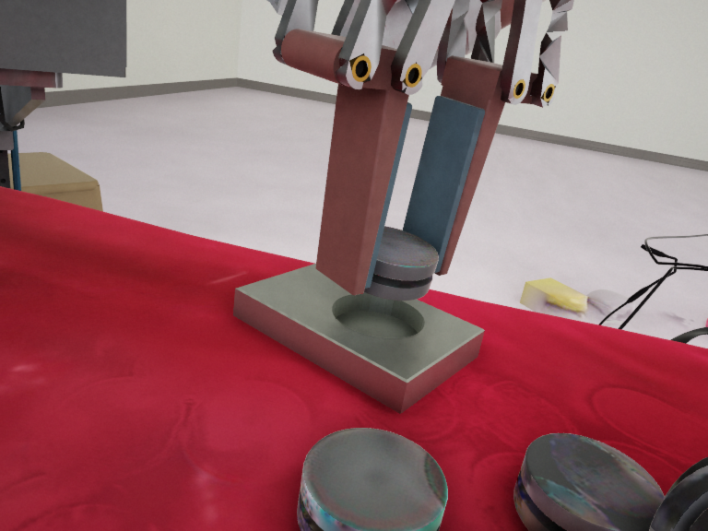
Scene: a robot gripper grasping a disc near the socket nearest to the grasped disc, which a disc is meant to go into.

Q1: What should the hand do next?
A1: Tilt the disc's back end 5° left and 3° to the far side, pivoting on its lower end. Then push it straight in.
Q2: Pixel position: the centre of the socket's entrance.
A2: (378, 314)
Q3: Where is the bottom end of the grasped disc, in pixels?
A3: (383, 276)
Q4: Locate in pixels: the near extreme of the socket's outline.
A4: (374, 336)
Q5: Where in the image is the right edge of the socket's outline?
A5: (424, 323)
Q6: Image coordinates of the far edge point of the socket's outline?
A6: (381, 295)
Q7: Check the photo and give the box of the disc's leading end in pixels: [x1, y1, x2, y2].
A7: [338, 255, 428, 301]
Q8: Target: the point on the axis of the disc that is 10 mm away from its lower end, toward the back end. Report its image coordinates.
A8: (390, 251)
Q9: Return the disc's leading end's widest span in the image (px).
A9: 93 px
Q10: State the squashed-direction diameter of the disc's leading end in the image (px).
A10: 40 px
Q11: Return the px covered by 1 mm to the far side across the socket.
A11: 1.2
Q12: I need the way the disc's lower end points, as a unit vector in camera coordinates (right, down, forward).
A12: [-0.22, 0.88, 0.43]
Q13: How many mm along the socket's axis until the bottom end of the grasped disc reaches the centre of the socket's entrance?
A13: 14.7 mm
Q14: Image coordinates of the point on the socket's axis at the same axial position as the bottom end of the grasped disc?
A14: (385, 277)
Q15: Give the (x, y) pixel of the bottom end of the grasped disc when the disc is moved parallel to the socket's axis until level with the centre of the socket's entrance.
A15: (377, 313)
